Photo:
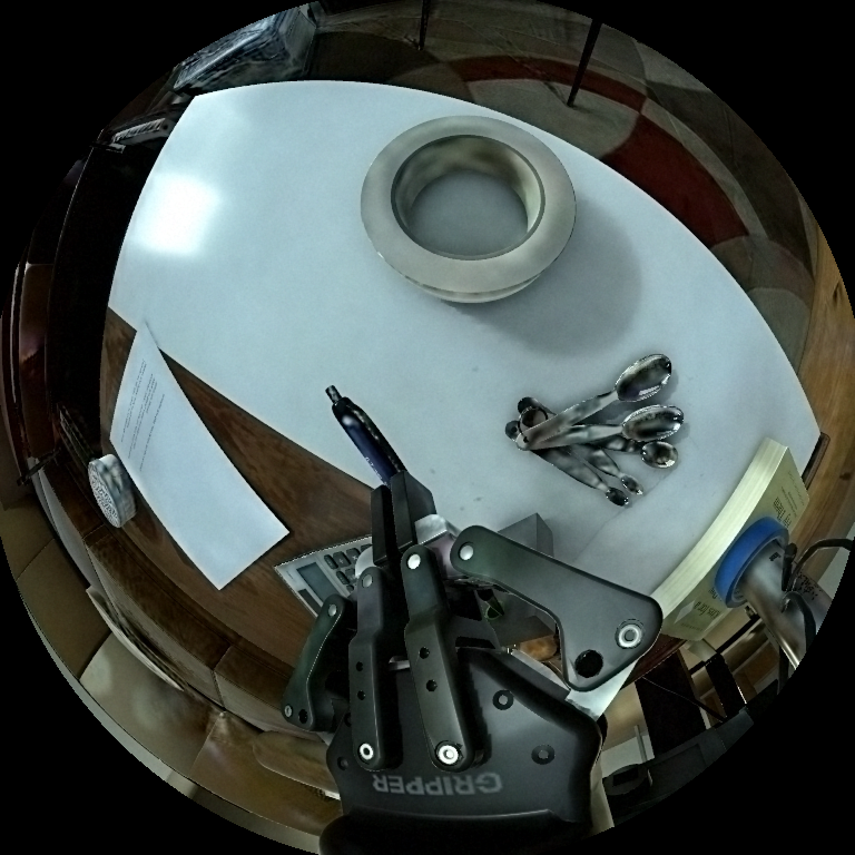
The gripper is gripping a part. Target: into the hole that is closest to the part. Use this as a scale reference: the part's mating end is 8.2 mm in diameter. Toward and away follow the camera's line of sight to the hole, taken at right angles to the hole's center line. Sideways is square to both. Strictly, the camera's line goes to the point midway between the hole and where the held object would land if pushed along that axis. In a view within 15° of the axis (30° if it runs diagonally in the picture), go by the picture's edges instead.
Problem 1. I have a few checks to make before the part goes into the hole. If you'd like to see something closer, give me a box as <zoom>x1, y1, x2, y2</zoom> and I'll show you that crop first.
<zoom>430, 540, 550, 660</zoom>
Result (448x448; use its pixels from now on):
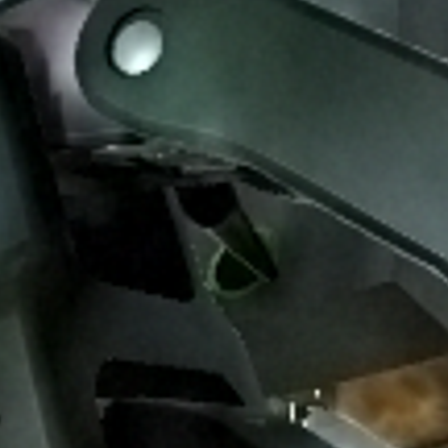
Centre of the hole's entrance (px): (243, 261)
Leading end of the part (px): (275, 278)
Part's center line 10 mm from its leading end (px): (240, 238)
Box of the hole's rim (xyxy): [214, 233, 273, 291]
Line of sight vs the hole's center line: 48°
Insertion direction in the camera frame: [0.64, 0.75, 0.13]
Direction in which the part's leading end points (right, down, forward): [0.58, 0.81, 0.05]
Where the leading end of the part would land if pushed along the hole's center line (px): (275, 278)
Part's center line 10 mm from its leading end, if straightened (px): (237, 245)
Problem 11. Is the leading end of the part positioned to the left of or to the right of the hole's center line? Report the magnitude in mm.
1.2 mm right
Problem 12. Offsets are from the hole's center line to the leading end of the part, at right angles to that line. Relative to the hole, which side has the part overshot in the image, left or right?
Right
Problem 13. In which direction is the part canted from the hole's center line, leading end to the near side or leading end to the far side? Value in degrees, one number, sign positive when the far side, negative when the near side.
-3
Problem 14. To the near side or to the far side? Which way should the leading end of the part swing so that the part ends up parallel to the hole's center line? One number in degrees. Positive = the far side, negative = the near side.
3
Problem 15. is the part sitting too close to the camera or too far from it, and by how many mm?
too close to the camera, 7.9 mm
